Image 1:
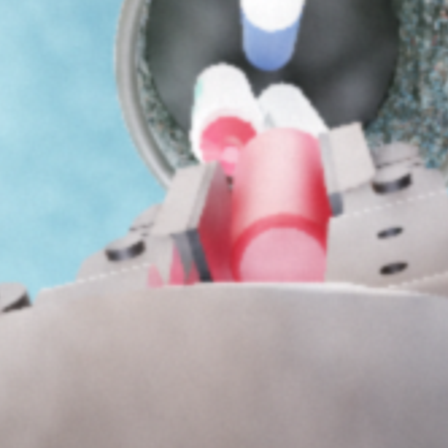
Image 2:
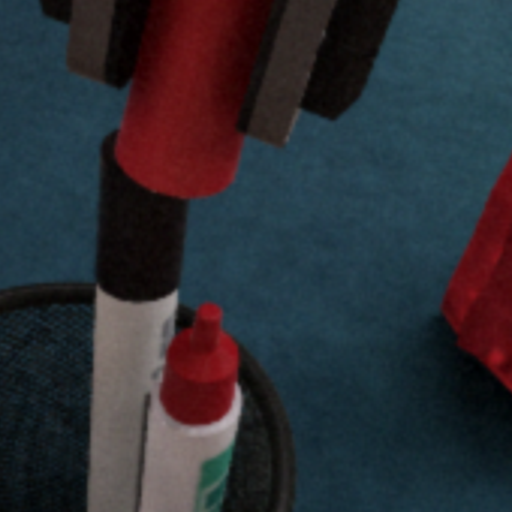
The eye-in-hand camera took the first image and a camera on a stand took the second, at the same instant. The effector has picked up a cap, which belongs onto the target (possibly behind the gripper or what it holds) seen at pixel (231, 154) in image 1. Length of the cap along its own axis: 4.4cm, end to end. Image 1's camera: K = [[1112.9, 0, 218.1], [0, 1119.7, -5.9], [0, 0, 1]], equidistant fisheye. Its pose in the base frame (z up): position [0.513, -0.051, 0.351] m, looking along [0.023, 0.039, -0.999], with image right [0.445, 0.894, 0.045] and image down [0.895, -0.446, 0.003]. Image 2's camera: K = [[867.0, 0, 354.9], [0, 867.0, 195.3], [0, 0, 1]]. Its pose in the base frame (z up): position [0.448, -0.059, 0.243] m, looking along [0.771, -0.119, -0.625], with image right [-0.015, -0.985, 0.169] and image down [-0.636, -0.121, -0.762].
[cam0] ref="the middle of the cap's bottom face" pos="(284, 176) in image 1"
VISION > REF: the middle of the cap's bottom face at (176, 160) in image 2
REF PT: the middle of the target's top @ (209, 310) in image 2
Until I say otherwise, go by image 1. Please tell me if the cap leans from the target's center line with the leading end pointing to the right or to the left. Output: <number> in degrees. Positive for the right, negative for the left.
6
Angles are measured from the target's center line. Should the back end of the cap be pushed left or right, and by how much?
Right, 6°
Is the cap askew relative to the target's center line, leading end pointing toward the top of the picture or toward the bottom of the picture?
up
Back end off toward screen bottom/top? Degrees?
Toward screen bottom, 7°
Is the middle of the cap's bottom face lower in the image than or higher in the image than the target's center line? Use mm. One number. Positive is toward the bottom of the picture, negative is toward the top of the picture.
-0.1
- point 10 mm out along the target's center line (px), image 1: (234, 161)
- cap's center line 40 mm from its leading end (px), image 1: (283, 257)
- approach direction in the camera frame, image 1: [-0.04, 0.00, 1.00]
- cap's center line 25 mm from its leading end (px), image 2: (213, 8)
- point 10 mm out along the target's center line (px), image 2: (213, 267)
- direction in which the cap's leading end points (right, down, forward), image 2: [-0.31, 0.77, 0.56]
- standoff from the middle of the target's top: 27.6 mm
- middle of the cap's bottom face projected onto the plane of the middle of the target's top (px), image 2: (169, 291)
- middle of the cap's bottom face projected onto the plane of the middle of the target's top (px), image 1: (270, 153)
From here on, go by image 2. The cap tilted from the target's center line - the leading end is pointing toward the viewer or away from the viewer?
toward
